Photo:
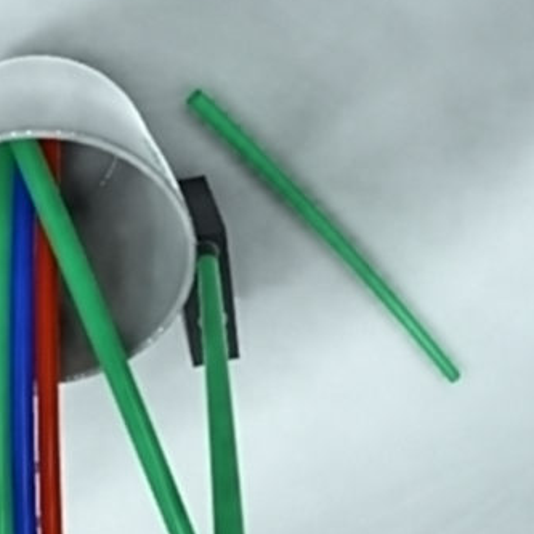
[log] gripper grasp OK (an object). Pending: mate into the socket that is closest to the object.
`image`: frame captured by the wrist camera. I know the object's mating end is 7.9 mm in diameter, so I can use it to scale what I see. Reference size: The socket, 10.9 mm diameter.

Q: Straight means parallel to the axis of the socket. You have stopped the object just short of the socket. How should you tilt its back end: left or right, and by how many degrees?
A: Right, 8°
